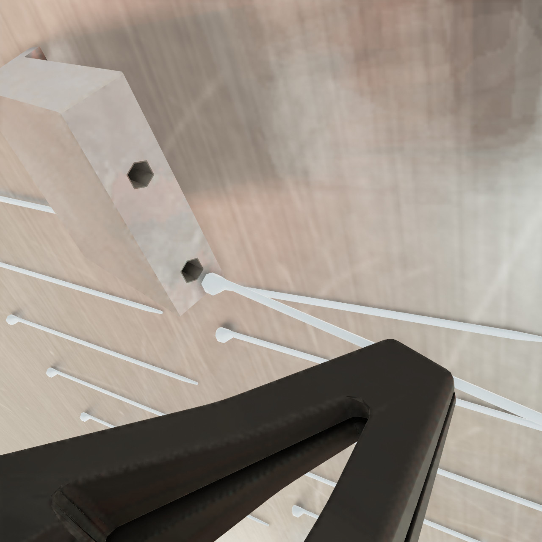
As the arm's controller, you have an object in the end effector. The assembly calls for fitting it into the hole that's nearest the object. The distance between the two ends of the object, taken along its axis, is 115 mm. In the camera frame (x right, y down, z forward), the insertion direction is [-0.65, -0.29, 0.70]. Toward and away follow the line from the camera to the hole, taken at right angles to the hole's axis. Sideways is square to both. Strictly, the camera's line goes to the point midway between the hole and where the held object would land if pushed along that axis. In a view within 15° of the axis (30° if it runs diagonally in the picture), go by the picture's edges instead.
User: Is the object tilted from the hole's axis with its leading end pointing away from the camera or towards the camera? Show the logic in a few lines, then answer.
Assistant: If it were straight, the object would be seen about 41° from end-on
It's seen about 48° from end-on
Its tail end leans 48 - 41 = 7° away from the camera, so its leading end points towards the camera
So: towards
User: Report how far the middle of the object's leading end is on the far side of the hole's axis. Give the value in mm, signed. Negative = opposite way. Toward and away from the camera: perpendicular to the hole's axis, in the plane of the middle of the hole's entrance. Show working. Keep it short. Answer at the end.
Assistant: Leading end at [205, 280], hole at [192, 270]
Gap along the axis ≈ 0.6 mm
Pushed straight in, it lands at [203, 279]
Its miss has a component of 14.9 px away from the camera
Scale that way ≈ 3.4 px/mm
Offset = 14.9 / 3.4 = 4.4 mm
So: 4.4
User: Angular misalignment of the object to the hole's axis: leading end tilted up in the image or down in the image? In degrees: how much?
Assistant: 3° down
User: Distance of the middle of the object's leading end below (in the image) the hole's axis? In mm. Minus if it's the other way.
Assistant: 0.7
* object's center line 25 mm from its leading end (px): [288, 316]
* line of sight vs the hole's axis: 39°
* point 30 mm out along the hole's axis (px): [280, 316]
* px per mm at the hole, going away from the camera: 3.5
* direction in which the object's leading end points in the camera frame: [-0.74, -0.29, 0.60]
